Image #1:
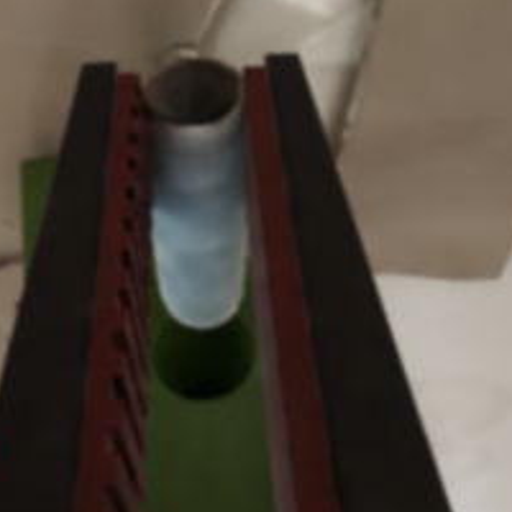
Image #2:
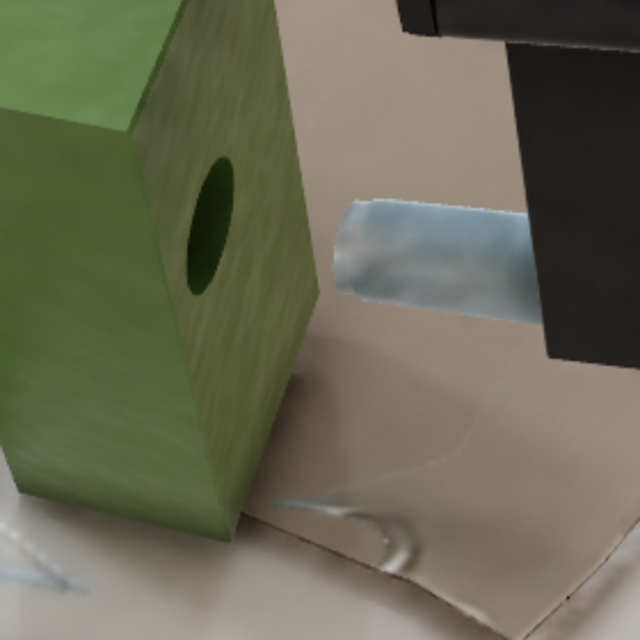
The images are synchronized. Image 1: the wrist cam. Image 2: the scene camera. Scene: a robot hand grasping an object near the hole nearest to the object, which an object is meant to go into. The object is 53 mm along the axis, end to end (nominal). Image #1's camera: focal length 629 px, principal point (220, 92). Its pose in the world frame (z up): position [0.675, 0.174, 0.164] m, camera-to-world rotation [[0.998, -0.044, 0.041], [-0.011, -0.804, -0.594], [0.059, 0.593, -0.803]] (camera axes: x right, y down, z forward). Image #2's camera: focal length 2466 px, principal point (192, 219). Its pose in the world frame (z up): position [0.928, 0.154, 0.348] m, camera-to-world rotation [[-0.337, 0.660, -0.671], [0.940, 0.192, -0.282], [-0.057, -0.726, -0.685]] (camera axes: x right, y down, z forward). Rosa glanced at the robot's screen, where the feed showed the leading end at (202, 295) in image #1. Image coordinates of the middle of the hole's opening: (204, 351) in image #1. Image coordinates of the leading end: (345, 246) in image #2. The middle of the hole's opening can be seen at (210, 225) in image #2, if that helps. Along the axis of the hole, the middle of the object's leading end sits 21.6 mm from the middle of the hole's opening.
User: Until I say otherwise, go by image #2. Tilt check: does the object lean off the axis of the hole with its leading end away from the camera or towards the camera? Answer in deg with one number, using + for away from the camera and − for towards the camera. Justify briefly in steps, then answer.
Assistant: Leading end at (345, 246)
20 mm back along its center line: (474, 262)
If it were straight, that would be at (475, 273)
The difference has a component of 1.9 px towards the camera
At about 1.16 px/mm, that's 1.9 / 1.16 = 1.6 mm
Its tail end leans asin(1.6 / 20) = 5° that way, so its leading end points away from the camera
=> 5
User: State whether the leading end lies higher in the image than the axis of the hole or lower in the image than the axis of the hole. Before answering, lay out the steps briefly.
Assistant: Leading end at (345, 246), hole at (210, 225)
Gap along the axis ≈ 21.6 mm
Pushed straight in, it lands at (209, 219)
Its miss has a component of 6.6 px up in the image
Scale that way ≈ 6.56 px/mm
Offset = 6.6 / 6.56 = 1.0 mm
=> higher
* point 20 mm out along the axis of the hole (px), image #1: (201, 293)
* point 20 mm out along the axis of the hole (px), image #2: (336, 251)
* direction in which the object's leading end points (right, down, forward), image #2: [-0.93, -0.11, 0.36]
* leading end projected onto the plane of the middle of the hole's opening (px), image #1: (205, 358)
